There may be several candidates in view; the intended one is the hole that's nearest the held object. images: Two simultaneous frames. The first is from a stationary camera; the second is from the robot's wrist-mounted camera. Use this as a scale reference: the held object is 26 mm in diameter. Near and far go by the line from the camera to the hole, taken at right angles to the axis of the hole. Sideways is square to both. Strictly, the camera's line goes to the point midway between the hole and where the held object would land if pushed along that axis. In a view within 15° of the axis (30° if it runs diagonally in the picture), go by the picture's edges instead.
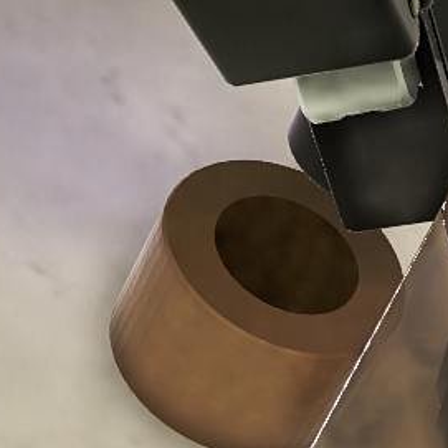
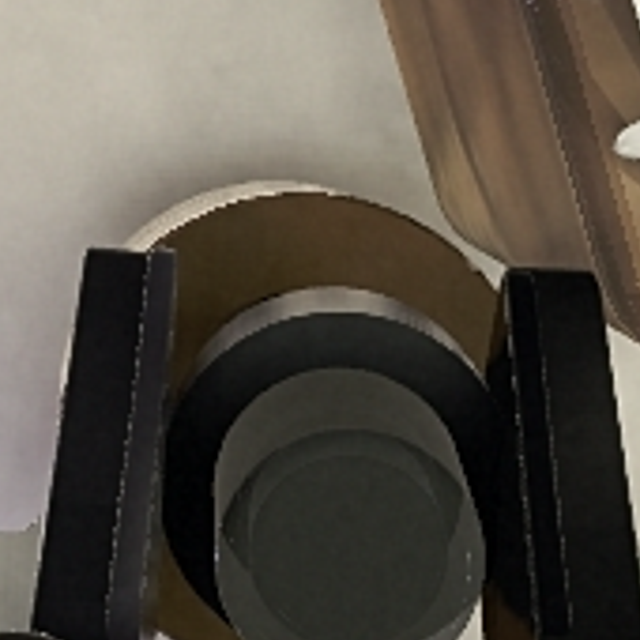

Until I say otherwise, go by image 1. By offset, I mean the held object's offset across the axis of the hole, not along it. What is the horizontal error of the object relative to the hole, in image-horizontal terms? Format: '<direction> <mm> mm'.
right 2.8 mm

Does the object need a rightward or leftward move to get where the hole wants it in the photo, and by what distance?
Leftward, 2.8 mm

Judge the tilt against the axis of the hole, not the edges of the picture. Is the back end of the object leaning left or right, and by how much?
Left, 2.7°

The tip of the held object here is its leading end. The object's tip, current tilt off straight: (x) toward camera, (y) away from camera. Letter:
x
